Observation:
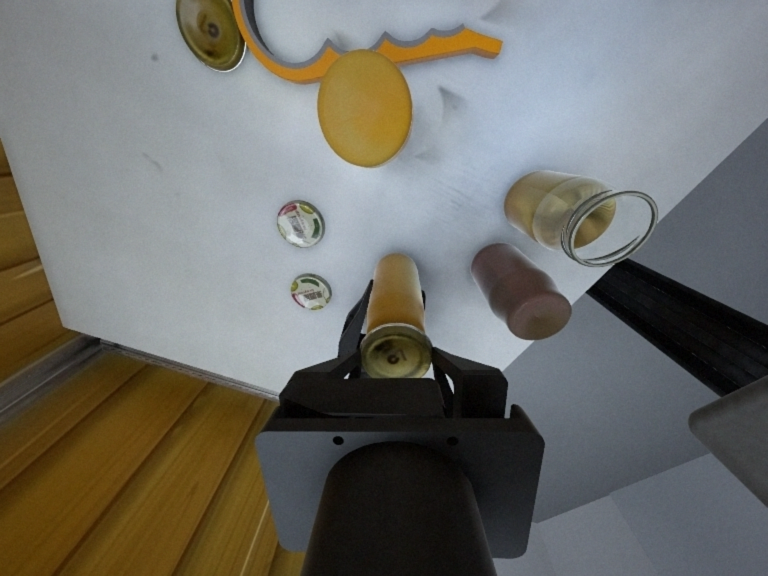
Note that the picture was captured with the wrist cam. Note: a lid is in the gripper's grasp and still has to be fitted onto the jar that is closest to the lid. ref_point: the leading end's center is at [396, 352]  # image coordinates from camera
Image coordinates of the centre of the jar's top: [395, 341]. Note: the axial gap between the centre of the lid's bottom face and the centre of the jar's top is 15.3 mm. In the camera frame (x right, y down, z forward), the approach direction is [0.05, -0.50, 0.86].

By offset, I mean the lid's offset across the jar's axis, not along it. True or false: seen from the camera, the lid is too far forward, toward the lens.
True
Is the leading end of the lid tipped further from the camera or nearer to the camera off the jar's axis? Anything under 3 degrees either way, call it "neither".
Further
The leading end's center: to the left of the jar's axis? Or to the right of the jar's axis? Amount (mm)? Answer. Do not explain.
0.5 mm right
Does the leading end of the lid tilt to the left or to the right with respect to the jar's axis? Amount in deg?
1 degree left
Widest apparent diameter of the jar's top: 56 px
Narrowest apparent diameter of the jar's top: 42 px
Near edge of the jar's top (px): [395, 318]
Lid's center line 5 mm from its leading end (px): [396, 356]
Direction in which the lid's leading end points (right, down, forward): [0.03, -0.44, 0.90]
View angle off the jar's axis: 43 degrees
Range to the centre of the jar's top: 21.2 cm
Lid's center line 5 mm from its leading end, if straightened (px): [396, 357]
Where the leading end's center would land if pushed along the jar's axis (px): [396, 339]
